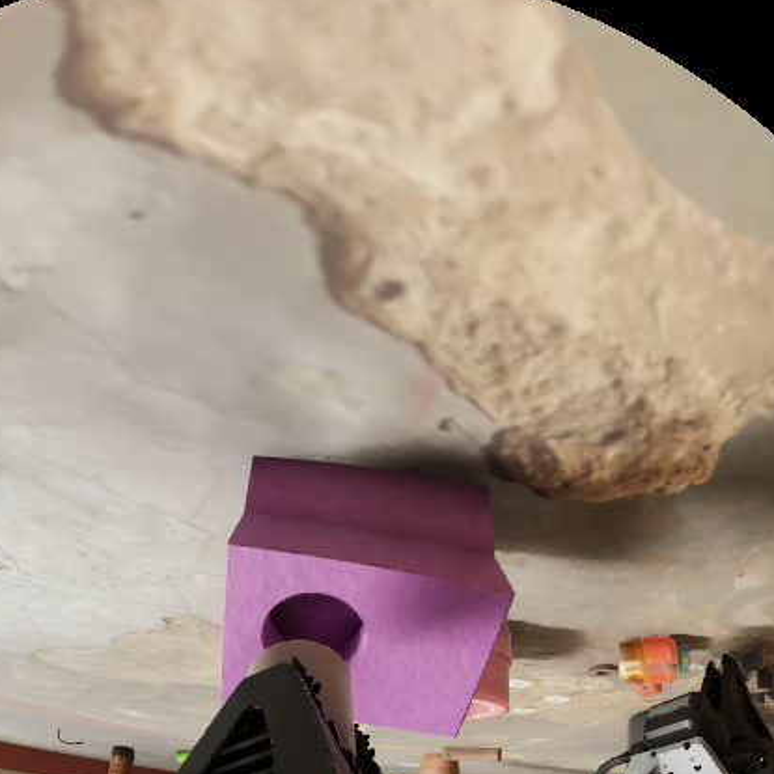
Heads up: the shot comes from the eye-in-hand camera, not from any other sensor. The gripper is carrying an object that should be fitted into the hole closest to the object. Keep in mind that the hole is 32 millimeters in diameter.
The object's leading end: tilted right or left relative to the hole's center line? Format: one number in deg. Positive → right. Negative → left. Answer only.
-4.4
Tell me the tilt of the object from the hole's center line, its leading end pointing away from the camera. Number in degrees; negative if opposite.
-6.4
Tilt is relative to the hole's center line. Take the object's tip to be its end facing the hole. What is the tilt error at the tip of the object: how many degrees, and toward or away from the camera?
6.4° toward the camera
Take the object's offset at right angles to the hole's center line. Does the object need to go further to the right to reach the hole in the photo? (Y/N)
Y
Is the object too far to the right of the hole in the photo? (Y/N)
N
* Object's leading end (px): (299, 678)
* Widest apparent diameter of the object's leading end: 103 px
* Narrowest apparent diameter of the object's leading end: 74 px
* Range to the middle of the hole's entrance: 15.5 cm
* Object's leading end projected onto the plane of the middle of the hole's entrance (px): (305, 637)
